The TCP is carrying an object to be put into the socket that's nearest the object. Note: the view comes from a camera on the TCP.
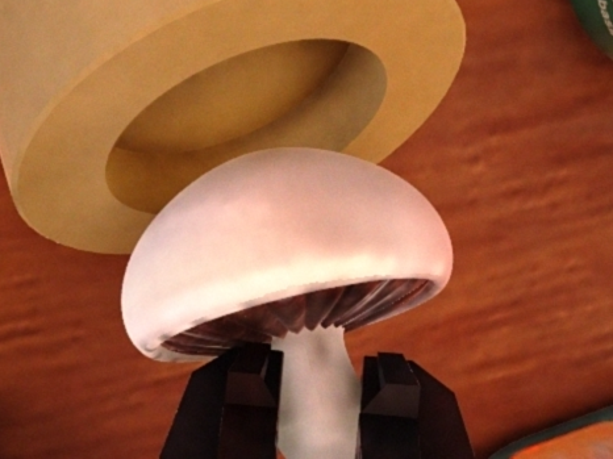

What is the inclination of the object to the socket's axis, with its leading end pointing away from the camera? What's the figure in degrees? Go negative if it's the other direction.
-7
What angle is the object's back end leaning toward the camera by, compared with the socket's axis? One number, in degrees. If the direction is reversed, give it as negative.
-7
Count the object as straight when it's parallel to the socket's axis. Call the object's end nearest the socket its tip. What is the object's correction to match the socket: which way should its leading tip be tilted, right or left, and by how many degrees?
Left, 10 degrees
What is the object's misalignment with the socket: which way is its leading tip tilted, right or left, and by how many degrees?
Right, 10 degrees
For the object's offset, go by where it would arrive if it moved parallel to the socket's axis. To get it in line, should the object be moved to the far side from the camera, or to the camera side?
To the camera side, 3.3 mm.
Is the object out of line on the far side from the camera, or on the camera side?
On the far side from the camera, 3.3 mm.
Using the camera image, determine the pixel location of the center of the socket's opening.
(250, 135)
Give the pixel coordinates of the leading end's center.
(257, 157)
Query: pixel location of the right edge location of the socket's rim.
(387, 75)
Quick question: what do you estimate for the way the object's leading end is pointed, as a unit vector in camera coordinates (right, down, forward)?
[-0.22, -0.91, 0.34]
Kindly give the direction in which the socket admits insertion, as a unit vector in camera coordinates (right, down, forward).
[-0.36, -0.82, 0.45]
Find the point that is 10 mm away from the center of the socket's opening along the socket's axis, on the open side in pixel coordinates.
(276, 195)
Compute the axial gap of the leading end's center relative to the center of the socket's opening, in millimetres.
1.9 mm
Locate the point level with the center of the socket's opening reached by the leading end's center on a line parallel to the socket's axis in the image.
(252, 146)
